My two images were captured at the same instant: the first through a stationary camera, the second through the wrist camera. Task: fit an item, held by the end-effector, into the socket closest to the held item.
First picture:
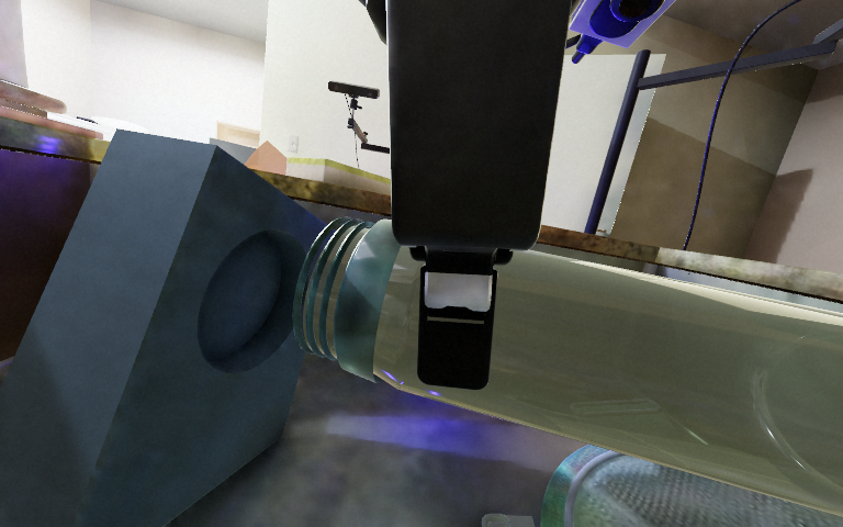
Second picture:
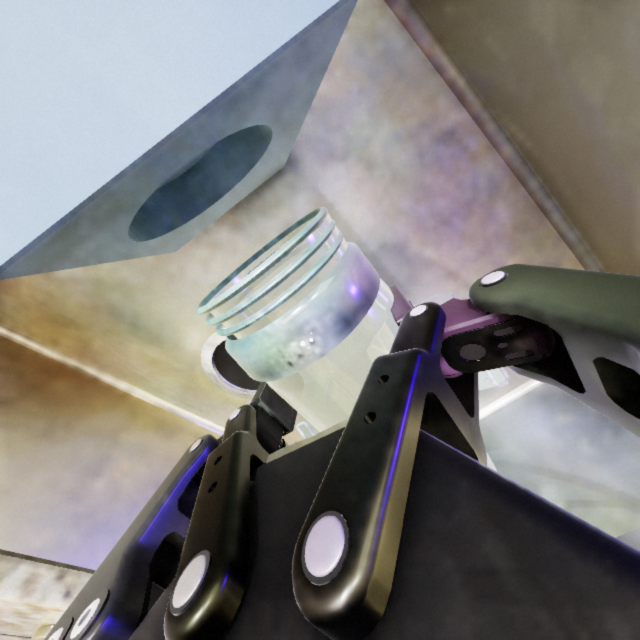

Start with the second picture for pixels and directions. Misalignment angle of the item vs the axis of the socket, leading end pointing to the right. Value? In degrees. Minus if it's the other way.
0
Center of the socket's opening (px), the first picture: (267, 299)
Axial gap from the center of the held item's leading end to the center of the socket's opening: 30.3 mm
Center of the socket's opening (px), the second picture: (205, 189)
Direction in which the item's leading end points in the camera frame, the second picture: [-0.57, -0.71, -0.41]
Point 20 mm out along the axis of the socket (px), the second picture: (241, 233)
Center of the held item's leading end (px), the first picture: (334, 283)
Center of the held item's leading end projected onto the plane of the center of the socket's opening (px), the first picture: (275, 270)
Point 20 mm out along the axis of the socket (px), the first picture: (306, 308)
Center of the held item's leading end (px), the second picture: (258, 256)
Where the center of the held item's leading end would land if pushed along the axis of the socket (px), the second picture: (197, 181)

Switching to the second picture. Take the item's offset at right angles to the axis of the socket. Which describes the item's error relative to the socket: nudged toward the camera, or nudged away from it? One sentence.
It's nudged toward the camera.
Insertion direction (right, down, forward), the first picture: [-0.97, -0.20, 0.13]
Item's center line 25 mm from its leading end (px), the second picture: (297, 303)
